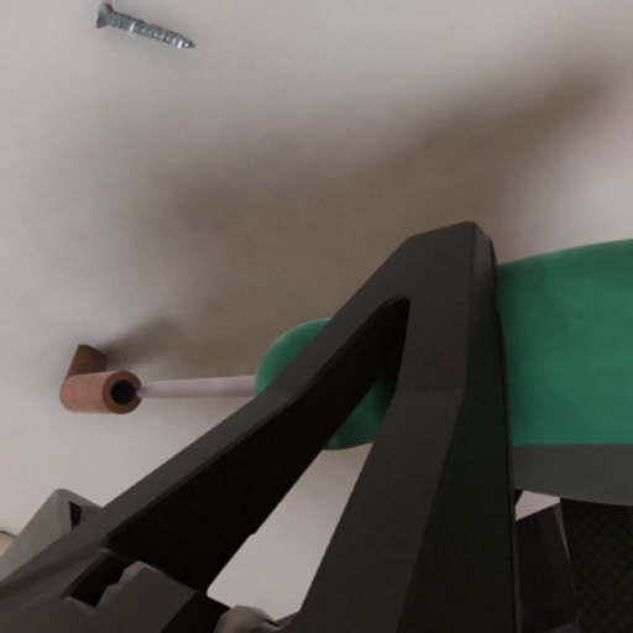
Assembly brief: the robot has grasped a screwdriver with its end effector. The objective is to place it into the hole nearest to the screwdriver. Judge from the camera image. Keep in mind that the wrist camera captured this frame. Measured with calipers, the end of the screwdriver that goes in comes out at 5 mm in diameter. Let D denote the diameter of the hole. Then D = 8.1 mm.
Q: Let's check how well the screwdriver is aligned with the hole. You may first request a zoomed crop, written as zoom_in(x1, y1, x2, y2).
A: zoom_in(50, 330, 180, 460)
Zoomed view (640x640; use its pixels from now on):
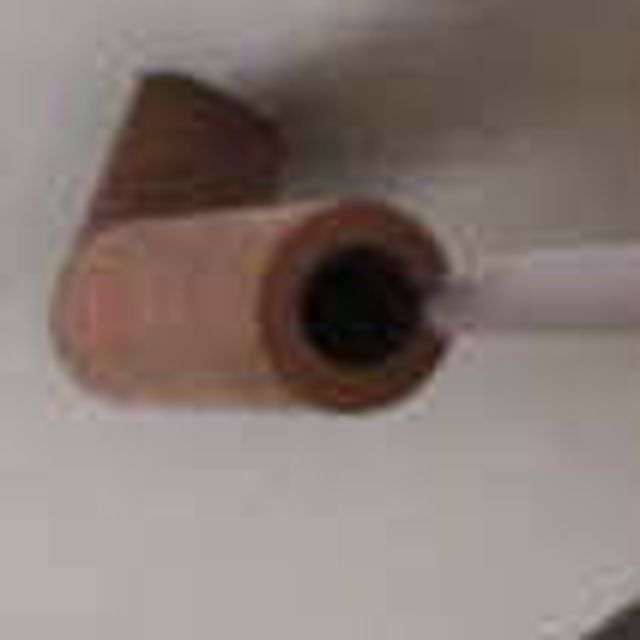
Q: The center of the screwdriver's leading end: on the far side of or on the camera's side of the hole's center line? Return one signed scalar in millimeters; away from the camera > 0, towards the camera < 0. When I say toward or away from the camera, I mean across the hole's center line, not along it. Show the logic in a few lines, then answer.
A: Leading end at (422, 298), hole at (359, 307)
Gap along the axis ≈ 14.1 mm
Pushed straight in, it lands at (331, 301)
Its miss has a component of 27.5 px towards the camera
Scale that way ≈ 14.42 px/mm
Offset = 27.5 / 14.42 = 1.9 mm
So: -1.9
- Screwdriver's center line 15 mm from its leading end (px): (530, 293)
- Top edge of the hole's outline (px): (359, 245)
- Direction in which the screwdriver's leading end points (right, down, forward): [-0.64, 0.11, 0.76]
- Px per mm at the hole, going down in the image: 15.2
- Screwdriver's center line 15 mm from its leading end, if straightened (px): (531, 294)
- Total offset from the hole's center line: 2.0 mm
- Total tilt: 0°
